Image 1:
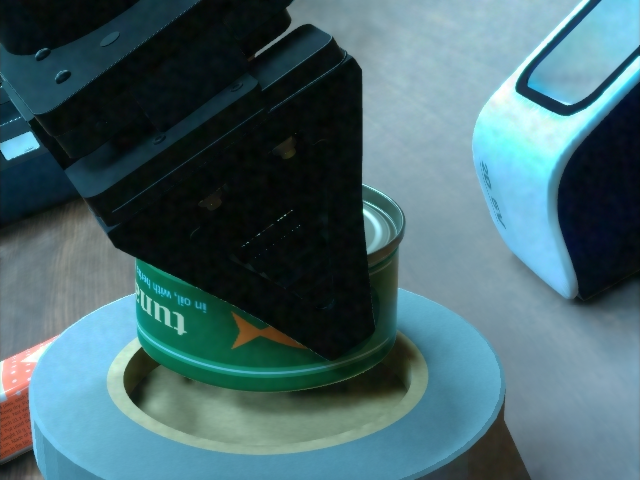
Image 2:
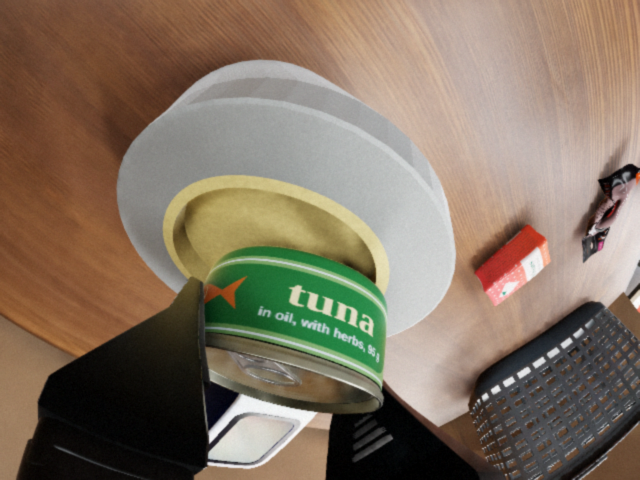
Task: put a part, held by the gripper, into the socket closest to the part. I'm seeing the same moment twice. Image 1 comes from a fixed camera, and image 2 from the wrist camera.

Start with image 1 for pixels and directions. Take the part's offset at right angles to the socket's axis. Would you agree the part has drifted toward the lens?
No
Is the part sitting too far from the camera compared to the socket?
Yes
